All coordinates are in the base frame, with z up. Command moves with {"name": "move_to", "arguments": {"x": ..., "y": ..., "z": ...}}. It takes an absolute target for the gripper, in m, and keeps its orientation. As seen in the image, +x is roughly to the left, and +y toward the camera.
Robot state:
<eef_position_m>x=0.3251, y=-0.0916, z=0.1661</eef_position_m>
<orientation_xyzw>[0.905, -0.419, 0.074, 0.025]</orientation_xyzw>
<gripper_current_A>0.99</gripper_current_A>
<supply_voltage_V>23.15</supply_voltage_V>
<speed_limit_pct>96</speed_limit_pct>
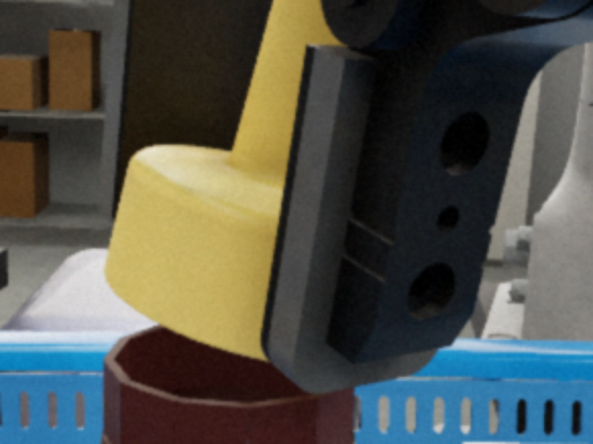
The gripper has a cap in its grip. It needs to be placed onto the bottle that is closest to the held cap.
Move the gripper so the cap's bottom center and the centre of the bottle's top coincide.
{"name": "move_to", "arguments": {"x": 0.3271, "y": -0.0900, "z": 0.1587}}

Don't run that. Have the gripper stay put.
{"name": "move_to", "arguments": {"x": 0.3251, "y": -0.0916, "z": 0.1661}}
